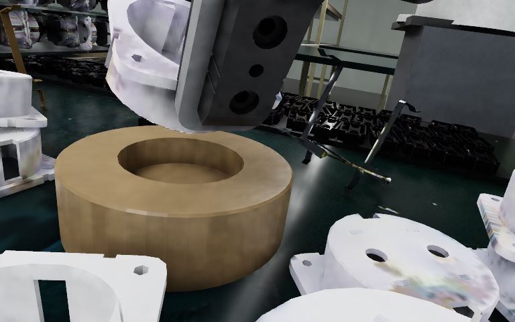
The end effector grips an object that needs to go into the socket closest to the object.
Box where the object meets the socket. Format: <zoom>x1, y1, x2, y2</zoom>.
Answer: <zoom>20, 0, 290, 270</zoom>
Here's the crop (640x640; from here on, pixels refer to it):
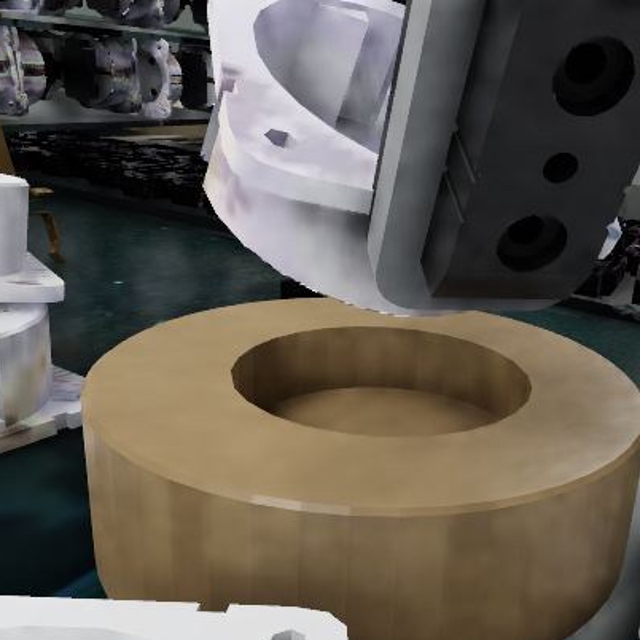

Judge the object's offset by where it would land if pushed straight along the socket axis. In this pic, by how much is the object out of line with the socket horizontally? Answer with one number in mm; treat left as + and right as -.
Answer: +4 mm

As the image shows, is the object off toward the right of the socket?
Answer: No

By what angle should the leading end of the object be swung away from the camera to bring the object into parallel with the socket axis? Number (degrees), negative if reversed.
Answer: -23

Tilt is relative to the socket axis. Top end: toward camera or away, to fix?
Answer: away

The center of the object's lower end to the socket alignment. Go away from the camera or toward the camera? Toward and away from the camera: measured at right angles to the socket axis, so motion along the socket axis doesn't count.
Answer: away

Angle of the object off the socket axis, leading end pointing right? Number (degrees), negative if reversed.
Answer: -16
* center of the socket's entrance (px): [387, 373]
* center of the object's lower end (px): [367, 209]
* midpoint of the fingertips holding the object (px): [424, 112]
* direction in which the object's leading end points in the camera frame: [-0.46, 0.66, 0.60]
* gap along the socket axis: 24 mm
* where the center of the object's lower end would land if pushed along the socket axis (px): [360, 375]
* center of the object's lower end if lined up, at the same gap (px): [396, 210]
